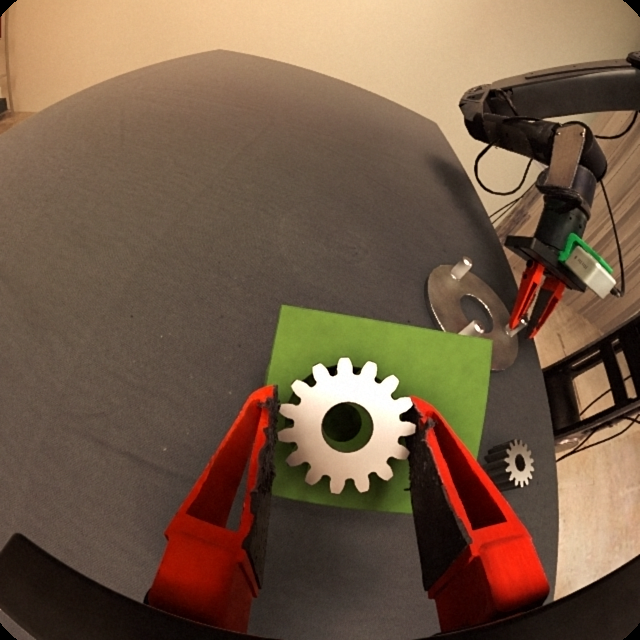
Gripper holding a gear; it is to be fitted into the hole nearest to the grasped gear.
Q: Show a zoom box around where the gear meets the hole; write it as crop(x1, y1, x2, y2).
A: crop(240, 290, 480, 530)
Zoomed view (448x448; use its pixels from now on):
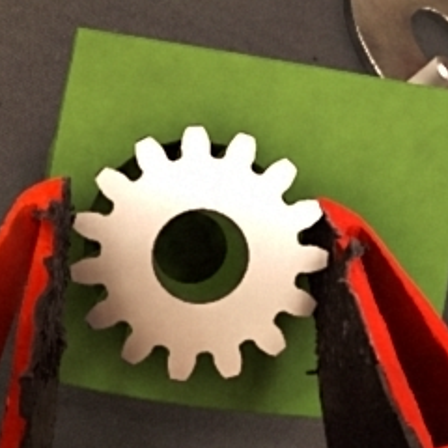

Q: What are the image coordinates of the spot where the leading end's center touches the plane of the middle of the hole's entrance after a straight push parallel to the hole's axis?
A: (189, 246)

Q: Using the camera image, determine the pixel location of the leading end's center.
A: (190, 247)

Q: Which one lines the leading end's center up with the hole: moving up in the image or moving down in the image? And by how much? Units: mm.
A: Up, 0.3 mm

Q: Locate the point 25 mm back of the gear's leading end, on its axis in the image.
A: (200, 256)

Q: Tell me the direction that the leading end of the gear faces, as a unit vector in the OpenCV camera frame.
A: [0.01, 0.28, 0.96]

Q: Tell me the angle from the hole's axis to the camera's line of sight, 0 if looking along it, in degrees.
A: 8 degrees

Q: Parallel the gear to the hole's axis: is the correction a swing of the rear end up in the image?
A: No

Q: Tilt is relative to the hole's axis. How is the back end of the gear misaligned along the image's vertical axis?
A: Tilted up

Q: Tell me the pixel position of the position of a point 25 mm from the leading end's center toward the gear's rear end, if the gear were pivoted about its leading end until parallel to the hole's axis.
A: (196, 267)

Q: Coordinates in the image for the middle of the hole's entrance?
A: (189, 244)

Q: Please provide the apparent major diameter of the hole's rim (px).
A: 210 px

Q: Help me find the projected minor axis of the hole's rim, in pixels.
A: 203 px

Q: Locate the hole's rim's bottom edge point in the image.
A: (188, 345)
